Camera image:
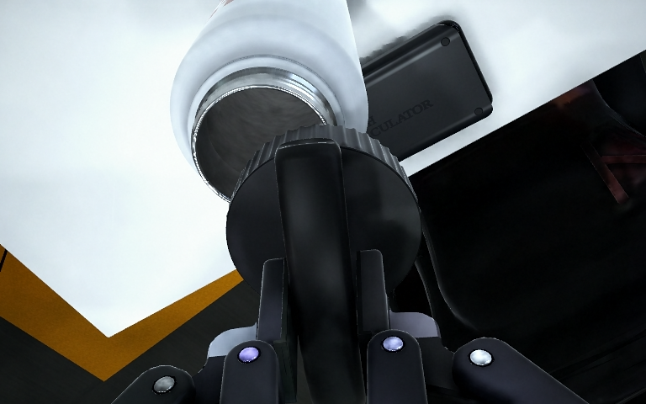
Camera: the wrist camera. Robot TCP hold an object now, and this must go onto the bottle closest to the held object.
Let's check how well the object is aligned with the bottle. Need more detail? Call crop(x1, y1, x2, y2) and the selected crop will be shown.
crop(130, 0, 530, 400)
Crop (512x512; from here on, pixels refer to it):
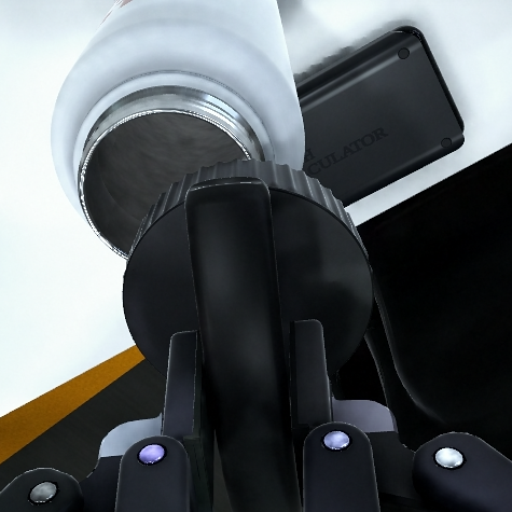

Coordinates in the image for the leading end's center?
x=247, y=266

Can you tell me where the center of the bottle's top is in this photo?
x=170, y=196

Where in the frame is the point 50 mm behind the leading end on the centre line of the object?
x=250, y=363

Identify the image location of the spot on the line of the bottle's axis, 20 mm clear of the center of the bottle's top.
x=165, y=226

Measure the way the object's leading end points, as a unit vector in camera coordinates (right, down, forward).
[-0.01, -0.46, 0.89]

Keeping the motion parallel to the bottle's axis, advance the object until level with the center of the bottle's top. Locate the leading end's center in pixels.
x=246, y=232

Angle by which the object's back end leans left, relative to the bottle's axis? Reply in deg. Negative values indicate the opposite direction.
+1

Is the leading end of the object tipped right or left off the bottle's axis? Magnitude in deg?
right, 1°

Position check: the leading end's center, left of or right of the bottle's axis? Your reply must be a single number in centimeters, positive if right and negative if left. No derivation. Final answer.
+2.46

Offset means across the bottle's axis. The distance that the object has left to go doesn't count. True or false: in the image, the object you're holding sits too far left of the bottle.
False

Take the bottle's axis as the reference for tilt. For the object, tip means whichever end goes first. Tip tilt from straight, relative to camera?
4° away from the camera.

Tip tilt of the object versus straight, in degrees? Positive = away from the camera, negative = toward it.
+4°

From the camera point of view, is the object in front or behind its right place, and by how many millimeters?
Behind, 11.3 mm

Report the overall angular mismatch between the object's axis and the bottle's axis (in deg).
4°
